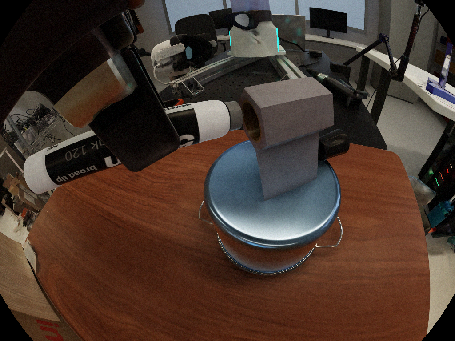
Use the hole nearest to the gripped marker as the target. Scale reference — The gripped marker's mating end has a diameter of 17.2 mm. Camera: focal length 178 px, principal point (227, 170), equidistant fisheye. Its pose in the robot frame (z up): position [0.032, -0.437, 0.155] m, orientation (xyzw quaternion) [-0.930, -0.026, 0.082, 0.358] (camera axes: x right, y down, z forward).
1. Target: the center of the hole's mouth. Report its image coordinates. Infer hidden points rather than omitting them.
(250, 121)

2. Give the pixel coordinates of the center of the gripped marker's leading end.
(243, 113)

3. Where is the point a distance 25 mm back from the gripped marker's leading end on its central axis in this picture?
(189, 124)

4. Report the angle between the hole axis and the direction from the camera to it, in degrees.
71

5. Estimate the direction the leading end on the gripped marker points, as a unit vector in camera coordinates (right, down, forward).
[0.91, -0.27, 0.31]

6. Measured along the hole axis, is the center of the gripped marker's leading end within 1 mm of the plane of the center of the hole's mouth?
Yes

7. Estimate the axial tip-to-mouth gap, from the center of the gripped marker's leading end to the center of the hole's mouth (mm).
1.0

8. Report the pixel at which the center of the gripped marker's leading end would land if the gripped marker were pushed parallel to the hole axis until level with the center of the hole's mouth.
(245, 113)

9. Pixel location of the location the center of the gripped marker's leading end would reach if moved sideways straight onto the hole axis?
(248, 122)

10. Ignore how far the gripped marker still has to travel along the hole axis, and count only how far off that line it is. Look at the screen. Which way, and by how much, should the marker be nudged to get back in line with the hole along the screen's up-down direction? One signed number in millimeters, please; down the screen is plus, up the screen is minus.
+4.2 mm

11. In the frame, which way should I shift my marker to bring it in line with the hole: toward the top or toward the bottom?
bottom

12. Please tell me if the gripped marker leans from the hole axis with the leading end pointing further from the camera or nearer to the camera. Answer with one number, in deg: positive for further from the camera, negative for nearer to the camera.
10

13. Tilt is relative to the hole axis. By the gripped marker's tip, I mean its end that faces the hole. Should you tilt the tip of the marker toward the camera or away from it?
toward

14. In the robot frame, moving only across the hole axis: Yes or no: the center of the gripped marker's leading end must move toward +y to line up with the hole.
No

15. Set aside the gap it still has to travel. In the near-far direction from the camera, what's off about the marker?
It's too far from the camera.

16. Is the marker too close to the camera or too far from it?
Too far

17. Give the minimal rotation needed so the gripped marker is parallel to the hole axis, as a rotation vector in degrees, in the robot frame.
[4, -9, -5]

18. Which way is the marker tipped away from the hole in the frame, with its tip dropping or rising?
dropping

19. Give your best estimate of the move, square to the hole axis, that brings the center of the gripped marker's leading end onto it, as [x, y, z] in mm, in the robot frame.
[2.3, -4.9, -1.5]

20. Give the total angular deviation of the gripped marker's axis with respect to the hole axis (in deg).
11
